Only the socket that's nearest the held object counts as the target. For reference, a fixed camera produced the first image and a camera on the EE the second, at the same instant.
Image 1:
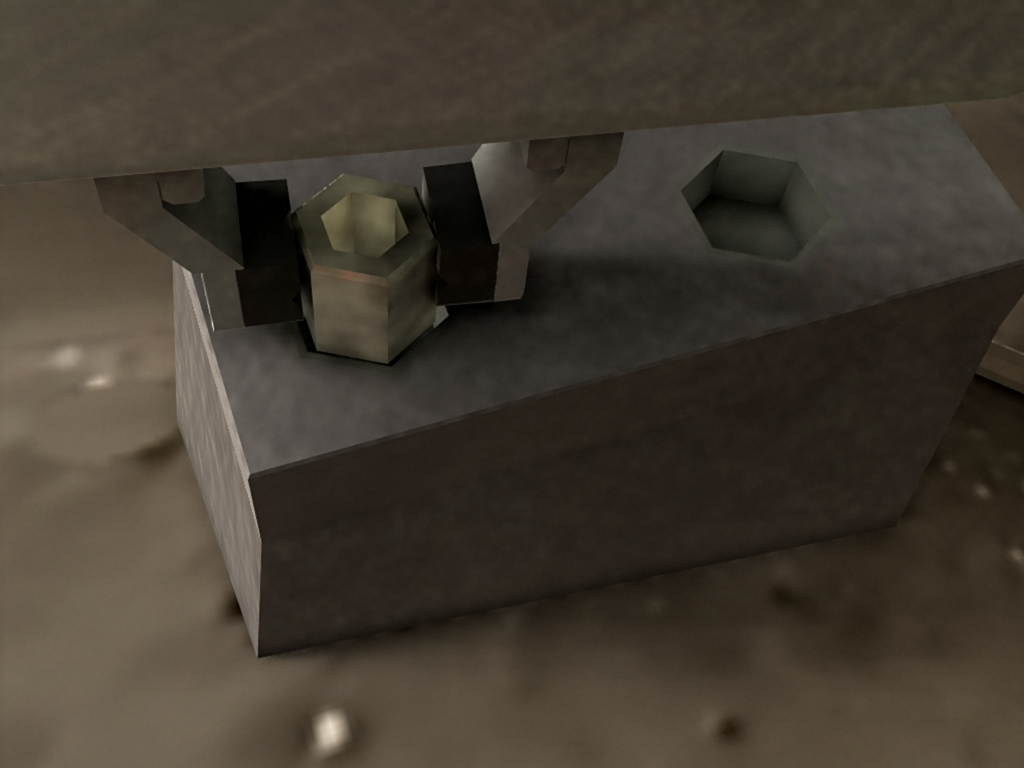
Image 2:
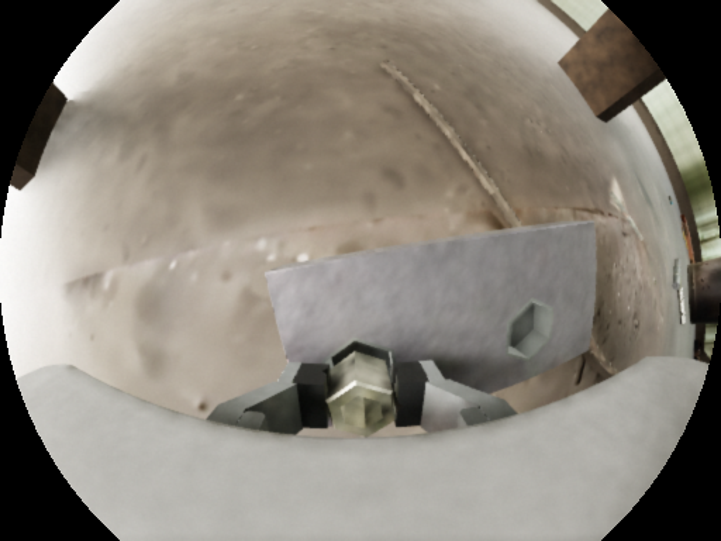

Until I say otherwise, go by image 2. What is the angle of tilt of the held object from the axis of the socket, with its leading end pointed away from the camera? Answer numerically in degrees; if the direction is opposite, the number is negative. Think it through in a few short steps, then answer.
If it were straight, the held object would be seen about 32° from end-on
It's seen about 31° from end-on
Its tail end leans 32 - 31 = 1° nearer to the camera, so its leading end points further from the camera
So: 1

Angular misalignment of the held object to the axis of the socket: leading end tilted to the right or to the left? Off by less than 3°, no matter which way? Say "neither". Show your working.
Leading end at (360, 378)
20 mm back along its center line: (361, 409)
If it were straight, that would be at (361, 410)
The difference has a component of 0.6 px to the right
At about 3.18 px/mm, that's 0.6 / 3.18 = 0.2 mm
Its tail end leans asin(0.2 / 20) = 1° that way, so its leading end points to the left
So: neither

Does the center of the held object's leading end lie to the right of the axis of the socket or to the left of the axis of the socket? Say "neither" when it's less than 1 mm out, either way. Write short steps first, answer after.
Leading end at (360, 378), socket at (361, 373)
Gap along the axis ≈ 0.6 mm
Pushed straight in, it lands at (360, 377)
Its miss has a component of 0.8 px to the left
Scale that way ≈ 2.59 px/mm
Offset = 0.8 / 2.59 = 0.3 mm
So: neither
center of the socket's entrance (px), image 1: (366, 300)
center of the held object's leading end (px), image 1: (366, 308)
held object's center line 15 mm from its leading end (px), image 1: (365, 252)
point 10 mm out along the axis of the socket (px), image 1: (365, 265)
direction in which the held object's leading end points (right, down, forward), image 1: [-0.09, 0.54, 0.83]
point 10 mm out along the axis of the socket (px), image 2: (361, 387)
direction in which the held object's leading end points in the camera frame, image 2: [-0.02, -0.11, 0.99]
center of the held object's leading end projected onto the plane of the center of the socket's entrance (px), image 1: (366, 310)
